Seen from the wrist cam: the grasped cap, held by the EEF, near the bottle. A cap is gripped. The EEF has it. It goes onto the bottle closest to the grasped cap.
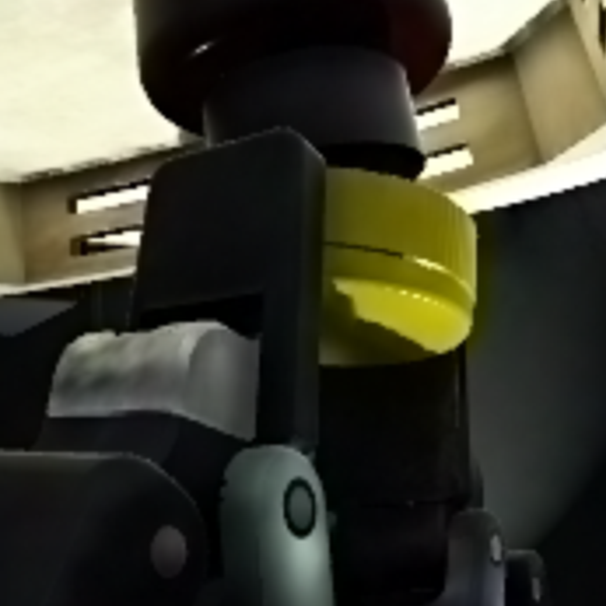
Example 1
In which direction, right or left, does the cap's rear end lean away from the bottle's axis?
Left
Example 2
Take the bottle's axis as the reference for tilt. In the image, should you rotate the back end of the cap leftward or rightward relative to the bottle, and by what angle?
Rightward, 14°
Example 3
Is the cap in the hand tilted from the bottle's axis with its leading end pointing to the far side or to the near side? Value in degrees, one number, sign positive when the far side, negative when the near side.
9
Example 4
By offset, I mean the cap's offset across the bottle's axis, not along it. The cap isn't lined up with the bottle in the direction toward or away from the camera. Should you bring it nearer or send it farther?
Farther
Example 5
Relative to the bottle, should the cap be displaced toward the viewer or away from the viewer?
Away from the viewer
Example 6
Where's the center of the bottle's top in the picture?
(321, 185)
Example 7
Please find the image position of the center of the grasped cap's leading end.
(331, 232)
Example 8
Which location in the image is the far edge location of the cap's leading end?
(336, 282)
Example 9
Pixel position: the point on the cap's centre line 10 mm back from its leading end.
(324, 298)
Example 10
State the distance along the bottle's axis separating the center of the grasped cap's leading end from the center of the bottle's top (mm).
9.0 mm
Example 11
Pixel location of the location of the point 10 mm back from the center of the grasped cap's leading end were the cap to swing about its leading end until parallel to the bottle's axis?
(344, 300)
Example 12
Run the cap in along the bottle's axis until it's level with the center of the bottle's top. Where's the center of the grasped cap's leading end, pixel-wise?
(320, 173)
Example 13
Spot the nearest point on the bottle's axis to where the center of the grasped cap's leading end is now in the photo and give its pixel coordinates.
(331, 242)
